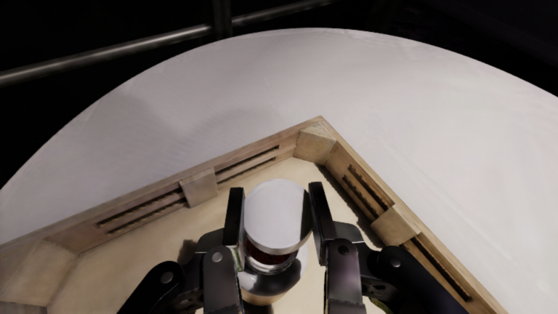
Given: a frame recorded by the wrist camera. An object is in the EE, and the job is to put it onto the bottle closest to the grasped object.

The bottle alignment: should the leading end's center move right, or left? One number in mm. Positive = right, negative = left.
-1.4

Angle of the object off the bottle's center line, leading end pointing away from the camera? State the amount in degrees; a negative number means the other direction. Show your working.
Leading end at (278, 218)
10 mm back along its center line: (278, 211)
If it were straight, that would be at (280, 211)
The difference has a component of 0.7 px towards the camera
At about 1.74 px/mm, that's 0.7 / 1.74 = 0.4 mm
Its top leans asin(0.4 / 10) = 2° that way, so its leading end points away from the camera
=> 2

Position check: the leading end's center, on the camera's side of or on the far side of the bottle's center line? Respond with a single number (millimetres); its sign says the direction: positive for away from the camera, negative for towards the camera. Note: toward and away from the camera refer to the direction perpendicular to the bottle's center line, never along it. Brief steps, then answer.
Leading end at (278, 218), bottle at (270, 237)
Gap along the axis ≈ 12.4 mm
Pushed straight on, it lands at (276, 226)
Its miss has a component of 12.3 px away from the camera
Scale that way ≈ 1.63 px/mm
Offset = 12.3 / 1.63 = 7.5 mm
=> 7.5
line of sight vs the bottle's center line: 18 degrees
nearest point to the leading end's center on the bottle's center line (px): (272, 230)
